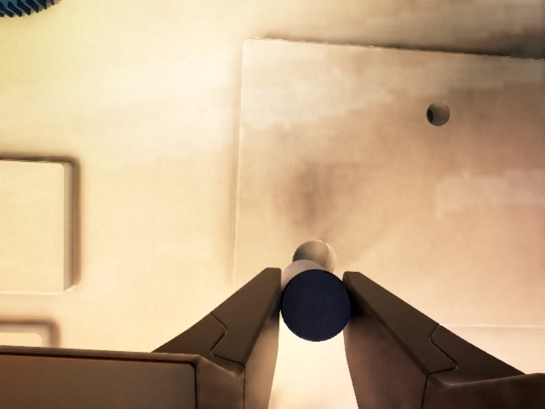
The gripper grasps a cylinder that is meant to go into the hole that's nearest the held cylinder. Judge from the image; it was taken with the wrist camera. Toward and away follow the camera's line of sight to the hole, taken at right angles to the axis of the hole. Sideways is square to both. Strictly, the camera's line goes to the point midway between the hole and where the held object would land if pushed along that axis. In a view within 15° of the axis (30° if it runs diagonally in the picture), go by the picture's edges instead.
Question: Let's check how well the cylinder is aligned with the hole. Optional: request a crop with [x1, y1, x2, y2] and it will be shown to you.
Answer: [190, 190, 400, 400]
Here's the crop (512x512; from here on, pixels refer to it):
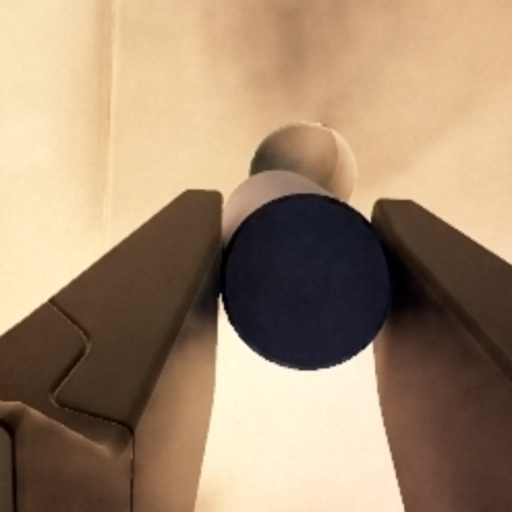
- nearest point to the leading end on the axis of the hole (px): [325, 206]
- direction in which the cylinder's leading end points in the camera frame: [0.02, 0.09, 1.00]
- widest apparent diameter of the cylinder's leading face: 117 px
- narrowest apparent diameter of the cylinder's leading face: 114 px
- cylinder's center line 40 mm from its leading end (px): [299, 268]
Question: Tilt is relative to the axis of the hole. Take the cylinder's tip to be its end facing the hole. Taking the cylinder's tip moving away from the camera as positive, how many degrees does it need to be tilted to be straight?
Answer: -12°
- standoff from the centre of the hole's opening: 18 mm
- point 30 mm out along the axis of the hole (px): [343, 231]
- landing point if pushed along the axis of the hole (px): [260, 194]
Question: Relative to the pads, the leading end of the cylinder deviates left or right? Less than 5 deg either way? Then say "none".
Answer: none
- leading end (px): [277, 228]
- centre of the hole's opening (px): [303, 175]
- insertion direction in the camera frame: [-0.07, -0.10, 0.99]
